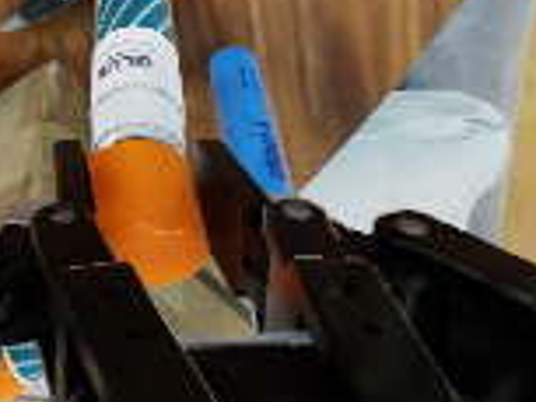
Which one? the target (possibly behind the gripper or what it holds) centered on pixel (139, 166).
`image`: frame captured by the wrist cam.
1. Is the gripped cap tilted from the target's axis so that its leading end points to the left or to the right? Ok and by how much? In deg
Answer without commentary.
Left, 7°
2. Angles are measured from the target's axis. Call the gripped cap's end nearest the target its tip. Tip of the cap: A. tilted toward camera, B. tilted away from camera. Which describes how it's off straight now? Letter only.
A
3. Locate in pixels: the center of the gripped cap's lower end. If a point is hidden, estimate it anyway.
(133, 172)
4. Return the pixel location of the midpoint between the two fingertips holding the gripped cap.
(133, 174)
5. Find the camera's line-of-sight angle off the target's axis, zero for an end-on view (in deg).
43°
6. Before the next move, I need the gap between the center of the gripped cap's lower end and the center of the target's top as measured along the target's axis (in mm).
4.3 mm
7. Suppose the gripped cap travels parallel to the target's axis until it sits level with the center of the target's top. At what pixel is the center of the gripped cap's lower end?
(133, 161)
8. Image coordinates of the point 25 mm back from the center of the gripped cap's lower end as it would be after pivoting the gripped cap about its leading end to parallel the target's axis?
(134, 250)
